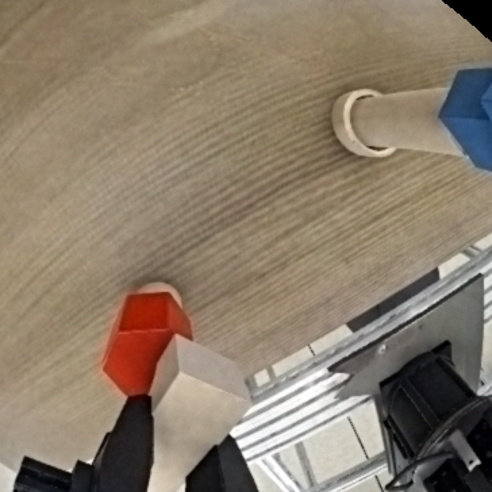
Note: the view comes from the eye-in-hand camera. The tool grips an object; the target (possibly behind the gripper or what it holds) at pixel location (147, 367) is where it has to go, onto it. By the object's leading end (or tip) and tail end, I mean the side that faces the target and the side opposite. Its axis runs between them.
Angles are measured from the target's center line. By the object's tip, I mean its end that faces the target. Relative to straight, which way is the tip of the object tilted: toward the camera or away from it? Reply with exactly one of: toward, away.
away

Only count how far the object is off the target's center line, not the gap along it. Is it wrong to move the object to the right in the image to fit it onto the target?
Yes

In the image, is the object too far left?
No

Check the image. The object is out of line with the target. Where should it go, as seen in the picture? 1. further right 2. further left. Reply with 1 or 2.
2

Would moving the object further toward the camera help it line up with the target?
Yes

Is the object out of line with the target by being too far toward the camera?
No

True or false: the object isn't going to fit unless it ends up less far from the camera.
True
